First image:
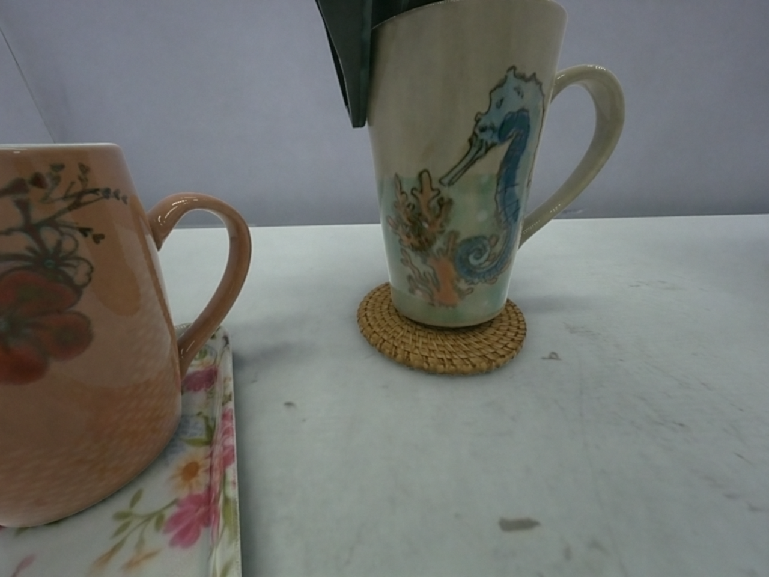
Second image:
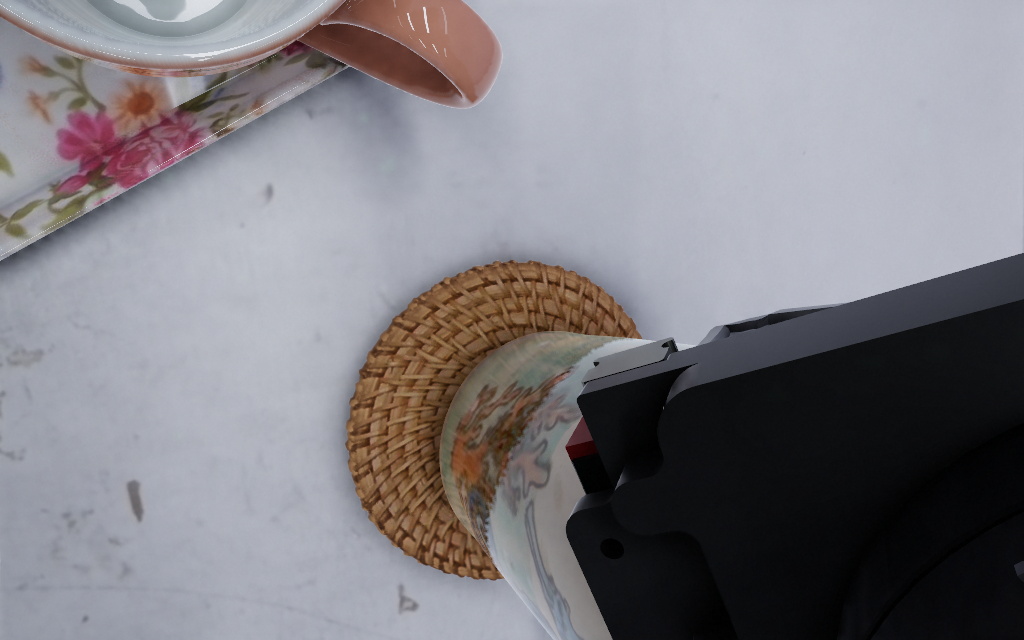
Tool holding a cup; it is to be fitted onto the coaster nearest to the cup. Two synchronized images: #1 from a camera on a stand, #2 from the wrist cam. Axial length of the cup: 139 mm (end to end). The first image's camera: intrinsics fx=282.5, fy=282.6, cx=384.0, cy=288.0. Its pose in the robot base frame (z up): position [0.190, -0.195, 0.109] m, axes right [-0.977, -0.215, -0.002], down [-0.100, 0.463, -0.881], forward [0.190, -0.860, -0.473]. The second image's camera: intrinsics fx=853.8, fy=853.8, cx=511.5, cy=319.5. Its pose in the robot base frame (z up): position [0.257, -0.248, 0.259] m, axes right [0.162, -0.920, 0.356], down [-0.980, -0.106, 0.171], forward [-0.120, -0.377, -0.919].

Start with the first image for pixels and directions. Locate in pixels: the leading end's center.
(446, 297)
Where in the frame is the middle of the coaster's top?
(440, 308)
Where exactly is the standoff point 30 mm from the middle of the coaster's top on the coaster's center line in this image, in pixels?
(445, 267)
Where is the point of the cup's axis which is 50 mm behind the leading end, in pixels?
(448, 225)
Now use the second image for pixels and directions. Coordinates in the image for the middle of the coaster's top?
(515, 430)
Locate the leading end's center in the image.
(547, 444)
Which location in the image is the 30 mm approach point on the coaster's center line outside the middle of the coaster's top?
(551, 460)
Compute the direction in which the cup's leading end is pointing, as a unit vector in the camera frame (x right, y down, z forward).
[-0.39, -0.10, 0.91]
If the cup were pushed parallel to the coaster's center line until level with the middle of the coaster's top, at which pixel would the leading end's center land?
(543, 441)
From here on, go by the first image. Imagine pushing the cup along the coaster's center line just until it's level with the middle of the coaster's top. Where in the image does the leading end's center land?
(445, 300)
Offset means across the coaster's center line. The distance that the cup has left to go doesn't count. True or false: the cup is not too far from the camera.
False
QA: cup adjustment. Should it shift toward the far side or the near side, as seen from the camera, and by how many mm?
Near side, 11.1 mm
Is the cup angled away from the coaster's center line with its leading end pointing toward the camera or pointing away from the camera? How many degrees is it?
Toward, 1°
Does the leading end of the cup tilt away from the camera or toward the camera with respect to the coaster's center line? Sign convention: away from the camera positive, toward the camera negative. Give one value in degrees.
-1
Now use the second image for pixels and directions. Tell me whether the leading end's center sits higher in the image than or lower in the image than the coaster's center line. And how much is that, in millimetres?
Lower, 4.9 mm
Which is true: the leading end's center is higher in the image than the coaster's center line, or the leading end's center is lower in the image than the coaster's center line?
Lower
